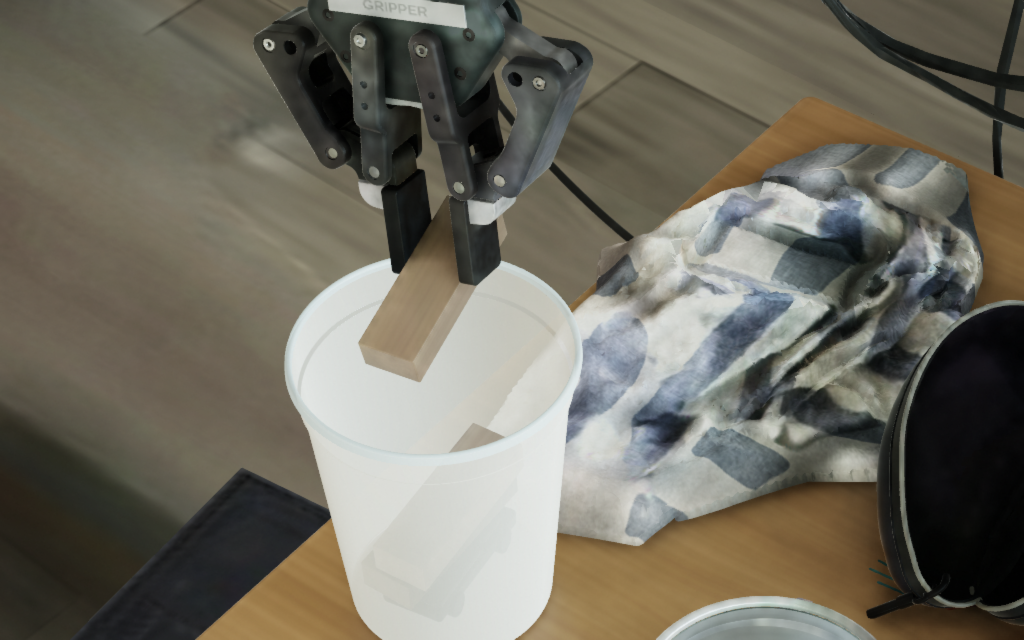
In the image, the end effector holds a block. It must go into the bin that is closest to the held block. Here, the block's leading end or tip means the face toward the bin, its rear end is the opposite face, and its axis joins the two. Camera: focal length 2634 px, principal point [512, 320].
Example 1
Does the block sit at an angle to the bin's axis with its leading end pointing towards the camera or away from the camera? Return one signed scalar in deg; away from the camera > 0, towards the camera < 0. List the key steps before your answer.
Leading end at [437, 298]
10 mm back along its center line: [432, 283]
If it were straight, that would be at [435, 279]
The difference has a component of 3.5 px towards the camera
At about 1.74 px/mm, that's 3.5 / 1.74 = 2.0 mm
Its rear end leans asin(2.0 / 10) = 12° that way, so its leading end points away from the camera
Final answer: 12
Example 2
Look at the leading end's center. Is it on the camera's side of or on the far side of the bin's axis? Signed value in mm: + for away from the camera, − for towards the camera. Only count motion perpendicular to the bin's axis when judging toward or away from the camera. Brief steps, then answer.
Leading end at [437, 298], bin at [433, 351]
Gap along the axis ≈ 12.4 mm
Pushed straight in, it lands at [439, 321]
Its miss has a component of 29.1 px away from the camera
Scale that way ≈ 1.76 px/mm
Offset = 29.1 / 1.76 = 16.5 mm
Final answer: 16.5
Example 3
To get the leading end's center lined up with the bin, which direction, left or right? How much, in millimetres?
3.2 mm left
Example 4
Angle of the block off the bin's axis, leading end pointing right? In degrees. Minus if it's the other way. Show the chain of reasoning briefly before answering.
Leading end at [437, 298]
10 mm back along its center line: [432, 283]
If it were straight, that would be at [435, 279]
The difference has a component of 3.4 px left
At about 2.59 px/mm, that's 3.4 / 2.59 = 1.3 mm
Its rear end leans asin(1.3 / 10) = 7° that way, so its leading end points right
Final answer: 7
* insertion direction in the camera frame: [0.04, 0.73, 0.68]
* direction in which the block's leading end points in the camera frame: [0.15, 0.56, 0.82]
